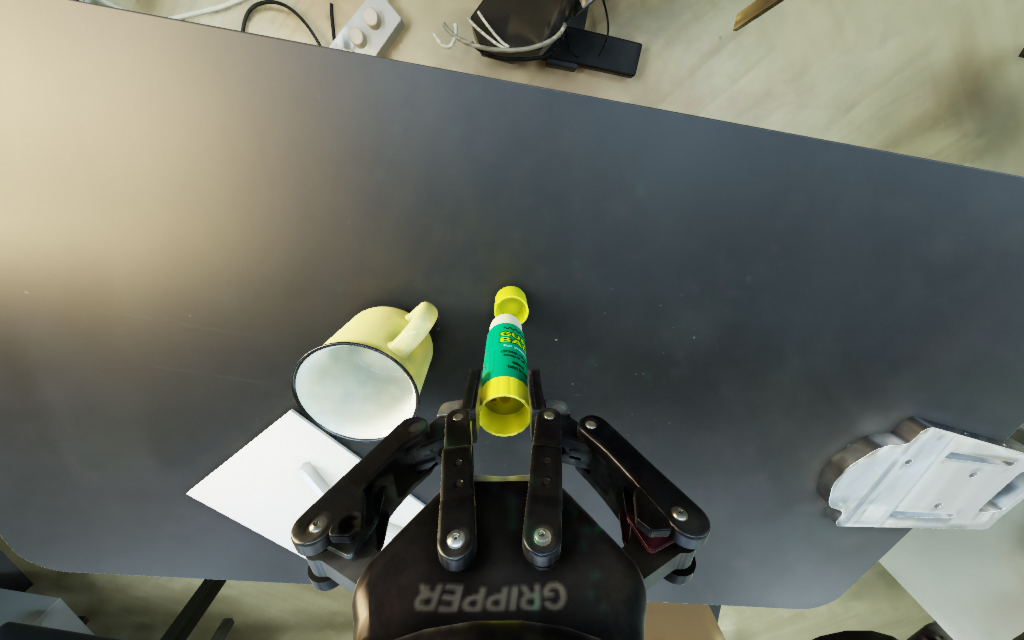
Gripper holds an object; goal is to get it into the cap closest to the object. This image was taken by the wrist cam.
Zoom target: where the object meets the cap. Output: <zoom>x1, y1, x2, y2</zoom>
<zoom>420, 280, 580, 440</zoom>
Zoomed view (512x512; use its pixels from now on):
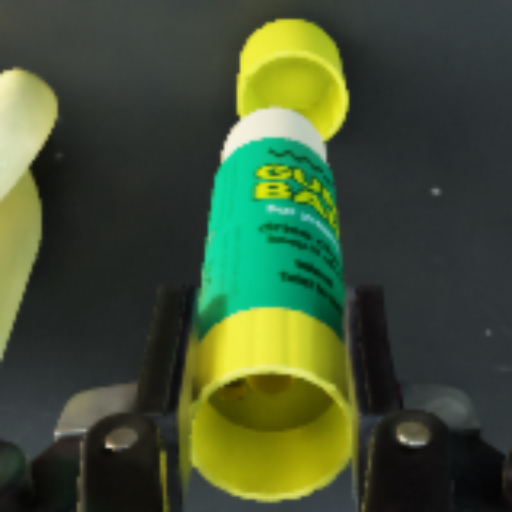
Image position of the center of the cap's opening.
(292, 102)
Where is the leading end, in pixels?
(274, 149)
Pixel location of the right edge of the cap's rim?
(342, 100)
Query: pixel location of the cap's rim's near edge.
(290, 55)
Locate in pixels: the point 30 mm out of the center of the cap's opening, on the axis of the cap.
(294, 149)
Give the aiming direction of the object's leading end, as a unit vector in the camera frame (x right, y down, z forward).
[-0.01, -0.42, 0.91]
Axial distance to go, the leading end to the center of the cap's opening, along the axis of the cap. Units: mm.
15.3 mm
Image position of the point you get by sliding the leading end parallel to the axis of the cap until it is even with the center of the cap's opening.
(274, 125)
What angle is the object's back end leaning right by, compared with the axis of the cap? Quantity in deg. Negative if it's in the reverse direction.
-1
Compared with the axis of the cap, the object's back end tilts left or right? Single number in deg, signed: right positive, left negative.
-1
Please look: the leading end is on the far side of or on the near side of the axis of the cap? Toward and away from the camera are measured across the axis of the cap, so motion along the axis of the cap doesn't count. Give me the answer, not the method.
Far side
